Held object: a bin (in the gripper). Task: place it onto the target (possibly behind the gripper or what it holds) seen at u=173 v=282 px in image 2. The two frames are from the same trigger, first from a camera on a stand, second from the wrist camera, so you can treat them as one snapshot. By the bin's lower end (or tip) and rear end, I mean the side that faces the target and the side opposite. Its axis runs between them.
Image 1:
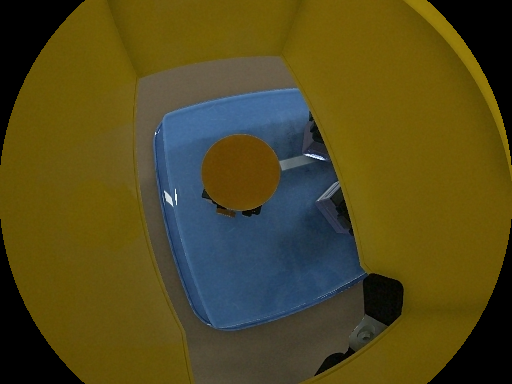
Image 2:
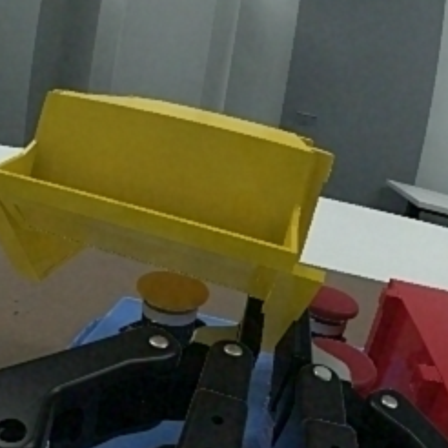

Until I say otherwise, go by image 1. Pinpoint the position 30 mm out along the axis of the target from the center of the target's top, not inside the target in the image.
(242, 139)
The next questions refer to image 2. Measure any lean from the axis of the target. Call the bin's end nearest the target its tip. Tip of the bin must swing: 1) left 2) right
2
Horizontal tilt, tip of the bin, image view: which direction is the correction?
Right
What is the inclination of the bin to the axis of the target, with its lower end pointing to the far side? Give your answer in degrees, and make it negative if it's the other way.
+1.0
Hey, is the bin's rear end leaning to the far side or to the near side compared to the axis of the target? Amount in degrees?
near side, 1.0°
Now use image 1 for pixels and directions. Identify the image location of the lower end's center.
(235, 147)
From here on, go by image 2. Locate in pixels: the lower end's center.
(177, 257)
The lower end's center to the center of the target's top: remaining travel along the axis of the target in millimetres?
12 mm
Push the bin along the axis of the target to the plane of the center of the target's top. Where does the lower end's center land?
(174, 277)
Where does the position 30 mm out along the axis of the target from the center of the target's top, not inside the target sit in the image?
(181, 229)
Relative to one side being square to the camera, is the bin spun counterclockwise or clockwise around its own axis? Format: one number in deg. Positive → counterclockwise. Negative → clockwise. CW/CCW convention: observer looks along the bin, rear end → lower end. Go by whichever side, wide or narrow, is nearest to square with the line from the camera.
-8.4
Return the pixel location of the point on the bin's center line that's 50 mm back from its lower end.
(198, 167)
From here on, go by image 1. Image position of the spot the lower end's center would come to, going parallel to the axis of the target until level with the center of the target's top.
(235, 157)
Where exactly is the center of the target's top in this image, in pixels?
(240, 168)
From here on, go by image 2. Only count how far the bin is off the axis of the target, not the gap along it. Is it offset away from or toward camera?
Away
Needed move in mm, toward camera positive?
6 mm
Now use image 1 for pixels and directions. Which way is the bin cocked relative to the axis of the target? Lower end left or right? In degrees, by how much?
left, 4.1°
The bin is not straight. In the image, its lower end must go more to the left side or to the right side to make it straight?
right
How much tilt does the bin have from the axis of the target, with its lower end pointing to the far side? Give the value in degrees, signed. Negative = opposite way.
-0.8
